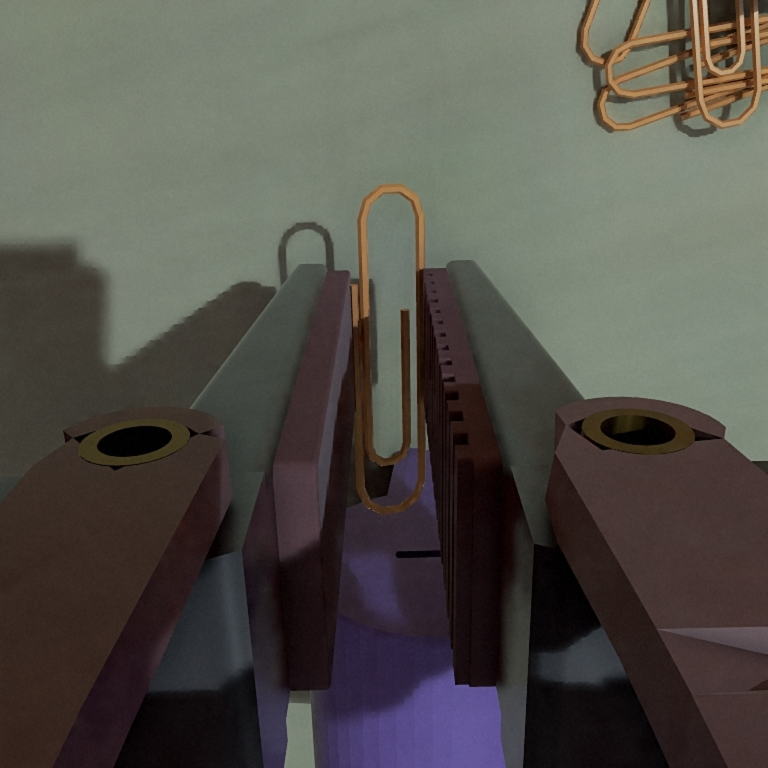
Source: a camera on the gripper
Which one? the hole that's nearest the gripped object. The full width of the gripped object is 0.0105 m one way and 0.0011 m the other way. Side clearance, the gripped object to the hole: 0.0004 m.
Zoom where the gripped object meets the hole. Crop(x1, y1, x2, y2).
crop(190, 190, 600, 600)
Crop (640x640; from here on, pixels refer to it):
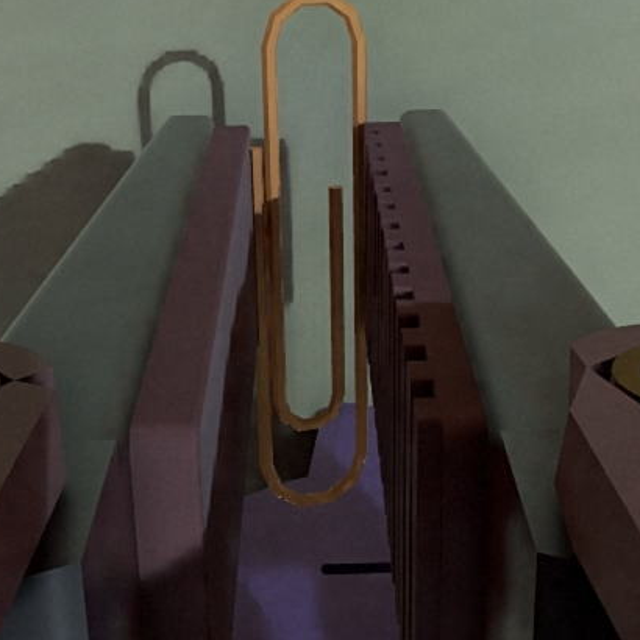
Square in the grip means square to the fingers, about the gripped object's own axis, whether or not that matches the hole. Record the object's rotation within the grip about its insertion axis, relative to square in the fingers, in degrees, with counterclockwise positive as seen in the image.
+15.4°
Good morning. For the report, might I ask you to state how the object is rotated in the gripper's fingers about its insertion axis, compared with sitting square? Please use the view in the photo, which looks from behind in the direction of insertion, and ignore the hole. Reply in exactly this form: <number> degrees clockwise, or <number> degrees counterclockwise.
15.4 degrees counterclockwise
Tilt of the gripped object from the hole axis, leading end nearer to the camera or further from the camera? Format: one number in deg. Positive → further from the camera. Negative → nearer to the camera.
-0.9
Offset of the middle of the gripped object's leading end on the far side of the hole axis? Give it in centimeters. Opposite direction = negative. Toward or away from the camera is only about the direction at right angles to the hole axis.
-0.17
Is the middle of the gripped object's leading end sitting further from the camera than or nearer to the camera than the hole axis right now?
nearer
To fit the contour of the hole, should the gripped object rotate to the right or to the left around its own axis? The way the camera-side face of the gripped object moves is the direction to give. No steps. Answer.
left
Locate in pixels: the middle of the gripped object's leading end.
(315, 504)
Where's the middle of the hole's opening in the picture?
(377, 567)
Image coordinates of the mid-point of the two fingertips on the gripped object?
(309, 239)
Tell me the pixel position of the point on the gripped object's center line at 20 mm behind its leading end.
(311, 305)
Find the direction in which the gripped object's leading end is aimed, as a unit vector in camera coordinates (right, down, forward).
[0.02, 0.93, 0.36]
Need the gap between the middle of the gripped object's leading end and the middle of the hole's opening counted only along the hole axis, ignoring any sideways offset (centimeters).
0.81
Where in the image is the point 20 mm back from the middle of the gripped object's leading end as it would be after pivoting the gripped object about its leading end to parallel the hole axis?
(312, 306)
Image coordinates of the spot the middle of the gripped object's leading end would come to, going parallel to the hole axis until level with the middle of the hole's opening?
(316, 577)
